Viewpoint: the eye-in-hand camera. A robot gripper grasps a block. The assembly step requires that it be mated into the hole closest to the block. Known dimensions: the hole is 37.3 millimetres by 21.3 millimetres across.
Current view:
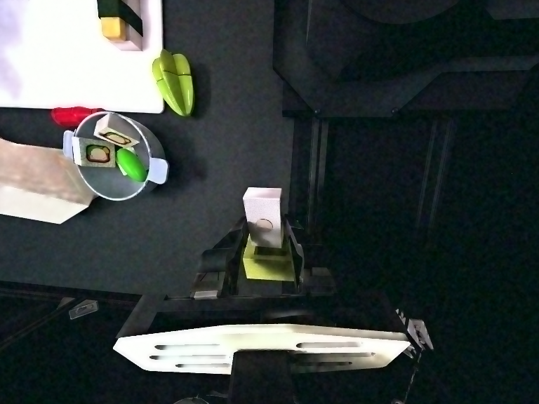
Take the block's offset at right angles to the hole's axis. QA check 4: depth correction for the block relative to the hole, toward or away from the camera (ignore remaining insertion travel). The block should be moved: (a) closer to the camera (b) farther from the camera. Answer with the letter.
a
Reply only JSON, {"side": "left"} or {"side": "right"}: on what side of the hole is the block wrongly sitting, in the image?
{"side": "left"}
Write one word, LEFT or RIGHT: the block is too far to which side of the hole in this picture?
LEFT
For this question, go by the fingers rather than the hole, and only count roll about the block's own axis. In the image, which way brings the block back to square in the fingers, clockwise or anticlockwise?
anticlockwise
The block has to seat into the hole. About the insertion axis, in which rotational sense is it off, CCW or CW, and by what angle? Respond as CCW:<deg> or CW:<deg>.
CW:4
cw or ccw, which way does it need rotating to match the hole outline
ccw
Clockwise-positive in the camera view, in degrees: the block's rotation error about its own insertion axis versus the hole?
4°
